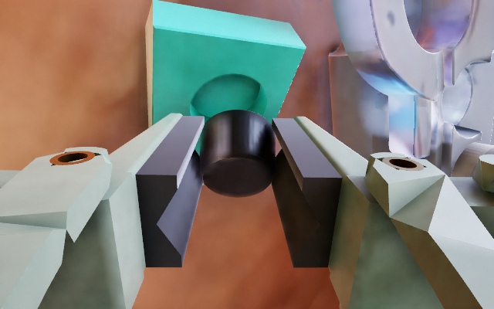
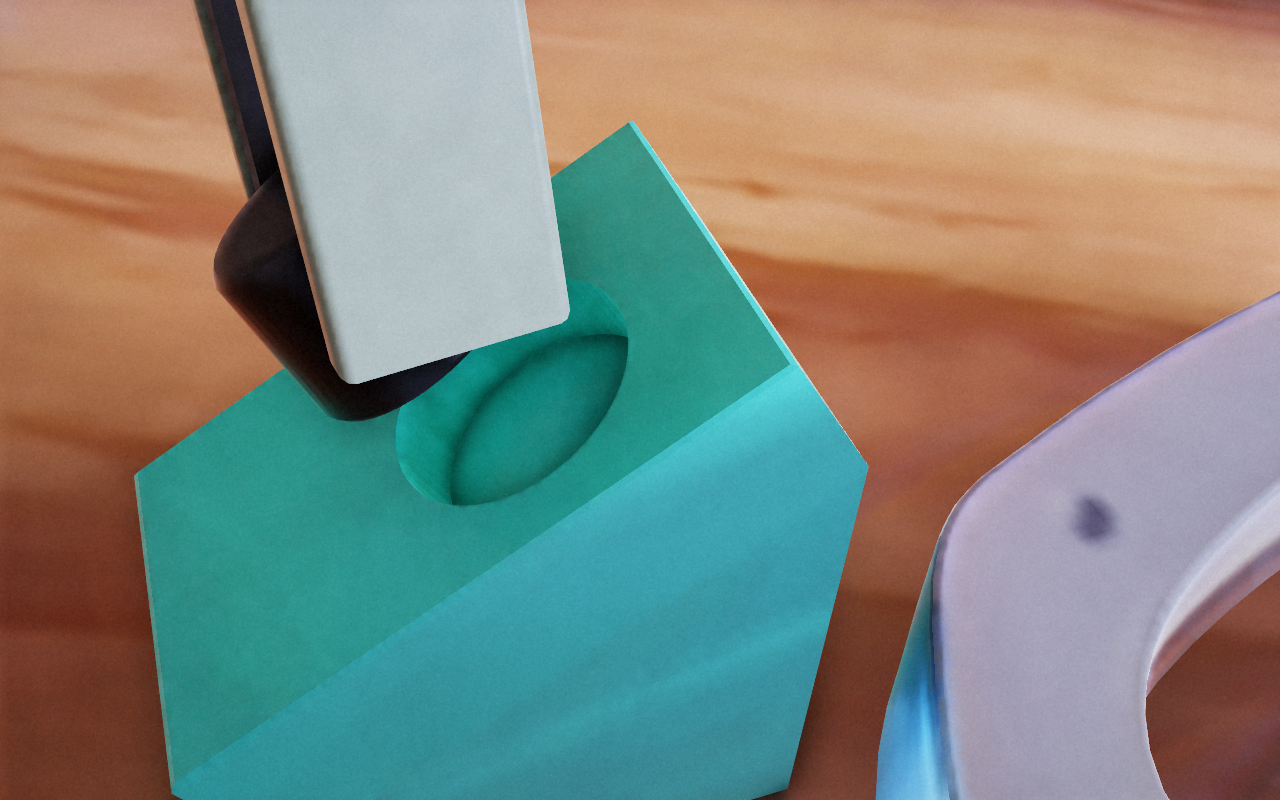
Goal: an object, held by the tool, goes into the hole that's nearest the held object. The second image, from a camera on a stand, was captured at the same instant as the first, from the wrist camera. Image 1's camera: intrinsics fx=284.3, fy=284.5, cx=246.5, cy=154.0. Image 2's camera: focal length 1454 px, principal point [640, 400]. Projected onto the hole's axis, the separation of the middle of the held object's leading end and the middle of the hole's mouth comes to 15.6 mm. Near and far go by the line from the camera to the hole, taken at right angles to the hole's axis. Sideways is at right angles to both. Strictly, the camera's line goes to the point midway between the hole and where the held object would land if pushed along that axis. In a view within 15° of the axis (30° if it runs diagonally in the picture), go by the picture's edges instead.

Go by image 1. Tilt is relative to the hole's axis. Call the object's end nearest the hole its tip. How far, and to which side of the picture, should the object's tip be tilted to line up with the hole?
11.5° to the left

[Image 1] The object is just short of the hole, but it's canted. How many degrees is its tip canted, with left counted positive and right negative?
-11.5°

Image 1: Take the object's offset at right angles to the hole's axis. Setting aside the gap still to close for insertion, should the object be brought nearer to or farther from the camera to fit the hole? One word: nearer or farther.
nearer

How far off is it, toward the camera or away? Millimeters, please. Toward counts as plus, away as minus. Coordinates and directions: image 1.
-2.1 mm
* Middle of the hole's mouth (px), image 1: [229, 107]
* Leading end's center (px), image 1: [237, 137]
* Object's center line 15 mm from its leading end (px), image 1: [237, 168]
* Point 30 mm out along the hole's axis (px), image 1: [244, 163]
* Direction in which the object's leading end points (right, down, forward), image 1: [-0.02, -0.76, 0.65]
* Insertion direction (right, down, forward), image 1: [-0.22, -0.74, 0.64]
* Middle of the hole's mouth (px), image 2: [508, 387]
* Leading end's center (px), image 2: [420, 321]
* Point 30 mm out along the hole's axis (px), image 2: [352, 224]
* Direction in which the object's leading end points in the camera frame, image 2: [0.57, 0.63, 0.53]
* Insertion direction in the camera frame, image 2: [0.47, 0.55, 0.69]
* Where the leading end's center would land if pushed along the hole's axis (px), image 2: [497, 400]
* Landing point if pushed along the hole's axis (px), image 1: [230, 111]

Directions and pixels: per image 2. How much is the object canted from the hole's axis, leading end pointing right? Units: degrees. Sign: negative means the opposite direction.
+0.2

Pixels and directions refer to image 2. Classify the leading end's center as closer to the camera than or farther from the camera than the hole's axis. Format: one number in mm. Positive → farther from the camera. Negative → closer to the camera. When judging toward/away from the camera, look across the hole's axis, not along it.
-0.4
